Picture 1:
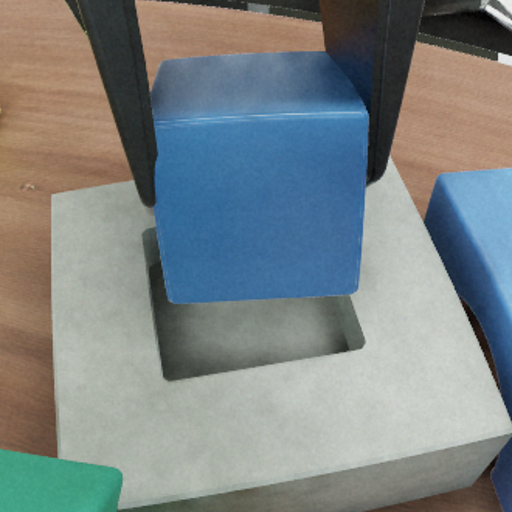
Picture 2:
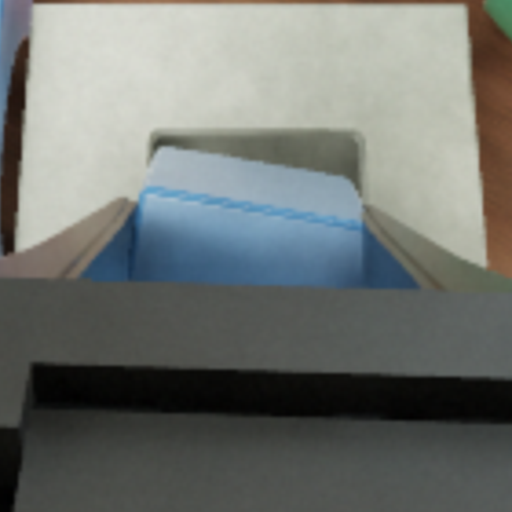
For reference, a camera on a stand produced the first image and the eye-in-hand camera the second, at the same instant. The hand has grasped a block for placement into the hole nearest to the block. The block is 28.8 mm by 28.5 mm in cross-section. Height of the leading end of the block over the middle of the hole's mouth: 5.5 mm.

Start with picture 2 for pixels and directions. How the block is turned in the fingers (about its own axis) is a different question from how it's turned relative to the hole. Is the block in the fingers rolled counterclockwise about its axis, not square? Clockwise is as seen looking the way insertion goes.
no
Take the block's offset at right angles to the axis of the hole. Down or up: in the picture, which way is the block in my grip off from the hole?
down
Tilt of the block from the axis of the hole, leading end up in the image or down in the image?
up
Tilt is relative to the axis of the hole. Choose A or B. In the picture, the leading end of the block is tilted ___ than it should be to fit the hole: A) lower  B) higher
B
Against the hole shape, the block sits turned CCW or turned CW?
CW
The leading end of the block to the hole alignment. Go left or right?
right
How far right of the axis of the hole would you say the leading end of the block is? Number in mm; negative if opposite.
-3
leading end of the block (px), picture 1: [259, 249]
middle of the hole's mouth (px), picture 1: [246, 283]
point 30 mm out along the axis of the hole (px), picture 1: [246, 146]
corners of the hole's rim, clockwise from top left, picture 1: [140, 229], [316, 204], [368, 348], [161, 382]
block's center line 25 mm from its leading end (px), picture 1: [253, 107]
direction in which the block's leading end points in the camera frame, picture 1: [0.06, 0.74, 0.67]
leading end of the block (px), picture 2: [239, 263]
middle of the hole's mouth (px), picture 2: [257, 245]
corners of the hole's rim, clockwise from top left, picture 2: [148, 128], [365, 129], [375, 372], [141, 370]
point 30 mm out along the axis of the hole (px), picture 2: [262, 238]
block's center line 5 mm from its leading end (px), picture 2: [239, 273]
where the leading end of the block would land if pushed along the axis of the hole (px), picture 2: [239, 264]
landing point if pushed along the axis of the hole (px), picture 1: [259, 270]
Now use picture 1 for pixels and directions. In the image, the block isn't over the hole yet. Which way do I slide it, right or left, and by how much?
Left, 2 mm
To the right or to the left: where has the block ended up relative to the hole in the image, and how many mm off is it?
To the right, 2 mm
